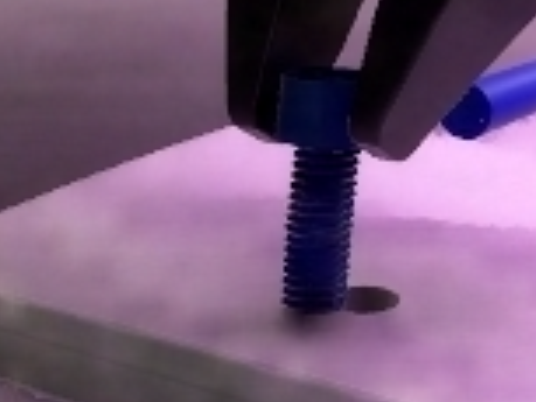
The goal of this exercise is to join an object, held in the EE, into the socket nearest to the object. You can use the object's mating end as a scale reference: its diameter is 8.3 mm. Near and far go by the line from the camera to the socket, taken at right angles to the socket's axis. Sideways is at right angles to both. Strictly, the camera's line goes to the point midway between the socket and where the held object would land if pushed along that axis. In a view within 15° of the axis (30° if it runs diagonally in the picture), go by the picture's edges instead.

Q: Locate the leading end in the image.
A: (314, 304)

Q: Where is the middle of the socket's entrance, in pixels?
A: (364, 298)

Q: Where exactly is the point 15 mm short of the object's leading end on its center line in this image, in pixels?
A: (324, 184)

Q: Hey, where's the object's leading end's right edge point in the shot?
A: (347, 305)

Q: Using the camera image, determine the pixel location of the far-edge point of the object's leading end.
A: (315, 293)

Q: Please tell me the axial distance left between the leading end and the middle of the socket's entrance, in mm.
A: 1.7 mm

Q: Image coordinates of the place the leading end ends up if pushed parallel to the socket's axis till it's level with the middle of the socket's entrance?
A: (313, 316)

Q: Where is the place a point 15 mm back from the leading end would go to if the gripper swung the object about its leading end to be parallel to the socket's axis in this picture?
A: (318, 186)

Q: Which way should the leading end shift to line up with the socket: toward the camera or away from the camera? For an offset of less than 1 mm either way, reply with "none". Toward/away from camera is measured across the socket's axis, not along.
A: away

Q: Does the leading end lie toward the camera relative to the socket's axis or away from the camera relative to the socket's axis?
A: toward

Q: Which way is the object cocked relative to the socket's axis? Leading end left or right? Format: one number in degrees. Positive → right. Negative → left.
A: -2

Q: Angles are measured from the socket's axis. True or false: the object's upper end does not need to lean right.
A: true

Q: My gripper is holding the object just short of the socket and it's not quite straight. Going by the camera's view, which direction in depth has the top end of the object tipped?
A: Away from the camera

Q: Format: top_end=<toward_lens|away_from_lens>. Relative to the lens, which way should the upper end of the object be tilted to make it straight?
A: top_end=toward_lens

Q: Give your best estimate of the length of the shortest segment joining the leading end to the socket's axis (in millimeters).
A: 8.6 mm
